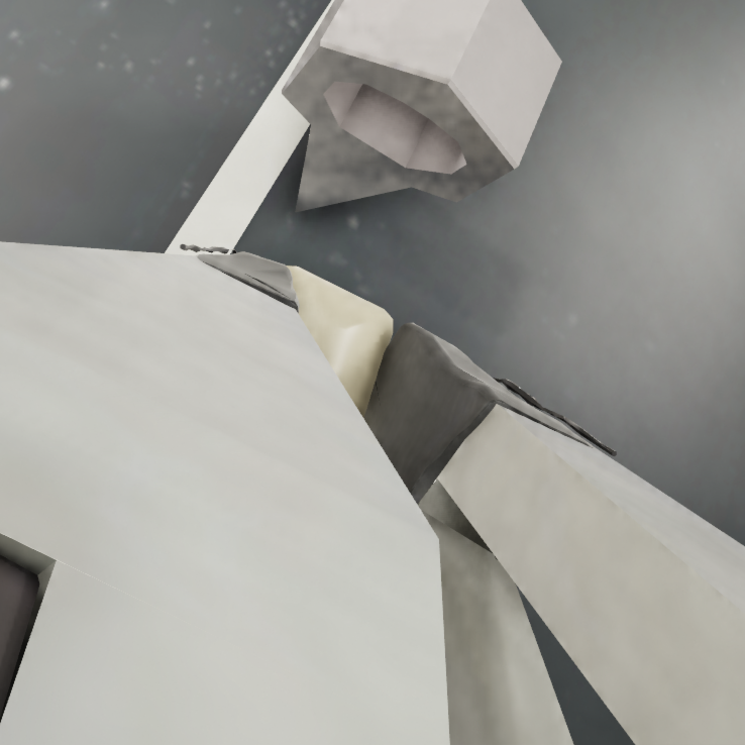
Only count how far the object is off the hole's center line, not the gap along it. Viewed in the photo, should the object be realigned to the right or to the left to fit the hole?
Left
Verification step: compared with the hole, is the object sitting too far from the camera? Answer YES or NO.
YES
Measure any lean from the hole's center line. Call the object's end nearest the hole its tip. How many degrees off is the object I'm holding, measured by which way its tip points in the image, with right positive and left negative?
-5°
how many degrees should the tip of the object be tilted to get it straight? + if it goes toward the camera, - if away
+2°
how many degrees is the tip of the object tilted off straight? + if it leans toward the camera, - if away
-2°
